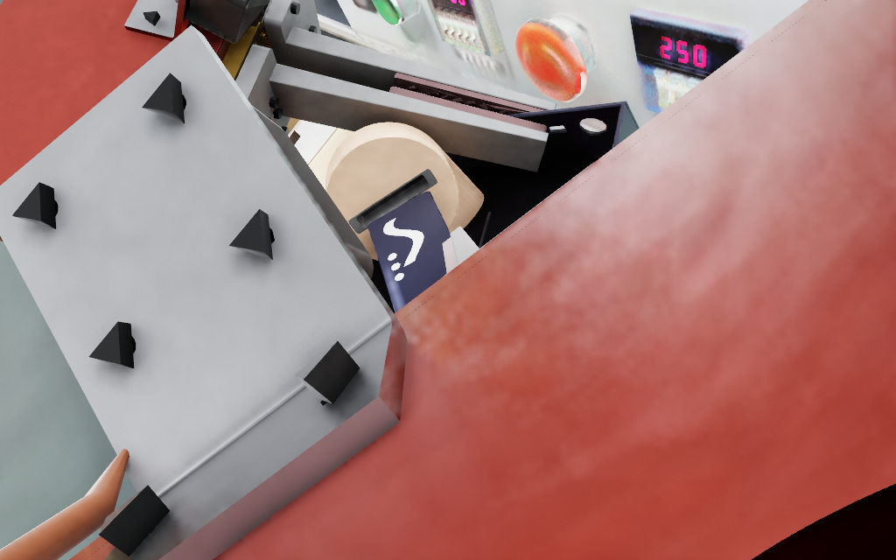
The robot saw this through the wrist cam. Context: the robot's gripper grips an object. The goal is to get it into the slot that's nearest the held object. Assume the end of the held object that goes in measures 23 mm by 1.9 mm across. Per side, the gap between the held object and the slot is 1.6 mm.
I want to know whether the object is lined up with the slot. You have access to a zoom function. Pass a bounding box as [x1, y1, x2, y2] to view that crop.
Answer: [320, 120, 500, 300]
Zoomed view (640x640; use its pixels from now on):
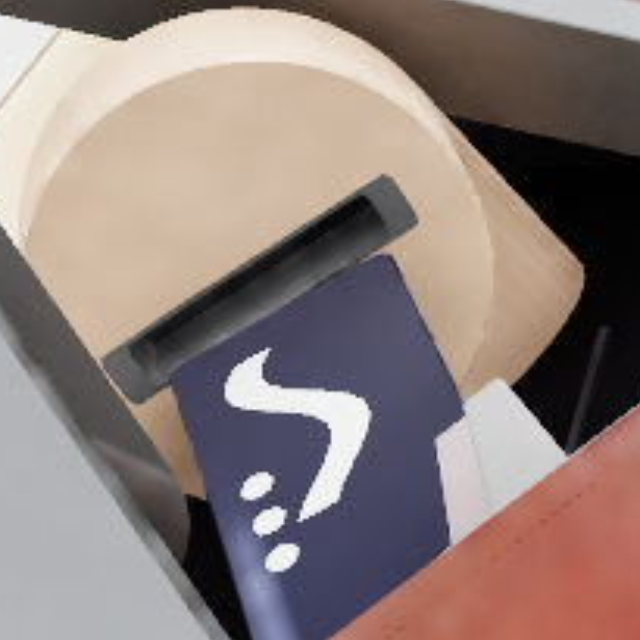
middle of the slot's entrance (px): (258, 290)
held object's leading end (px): (280, 315)
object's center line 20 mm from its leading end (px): (330, 439)
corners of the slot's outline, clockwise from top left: (124, 347), (363, 190), (393, 234), (155, 388)
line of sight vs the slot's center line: 20°
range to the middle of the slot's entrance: 22.3 cm
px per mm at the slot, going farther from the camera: 10.3
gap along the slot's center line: 3.7 mm
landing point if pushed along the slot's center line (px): (276, 301)
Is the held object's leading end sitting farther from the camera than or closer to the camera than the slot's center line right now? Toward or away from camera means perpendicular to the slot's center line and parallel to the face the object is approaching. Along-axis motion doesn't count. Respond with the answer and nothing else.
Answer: farther
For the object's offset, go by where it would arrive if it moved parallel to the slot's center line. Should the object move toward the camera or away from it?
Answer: toward
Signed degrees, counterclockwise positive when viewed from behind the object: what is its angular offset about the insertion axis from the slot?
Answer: -4
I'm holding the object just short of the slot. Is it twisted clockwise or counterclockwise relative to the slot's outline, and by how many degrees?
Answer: Clockwise, 4 degrees.
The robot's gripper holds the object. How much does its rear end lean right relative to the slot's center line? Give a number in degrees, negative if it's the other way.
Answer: 5
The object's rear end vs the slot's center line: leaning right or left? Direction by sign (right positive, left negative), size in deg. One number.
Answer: 5
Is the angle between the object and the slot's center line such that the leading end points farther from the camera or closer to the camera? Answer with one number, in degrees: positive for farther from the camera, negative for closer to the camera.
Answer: -12
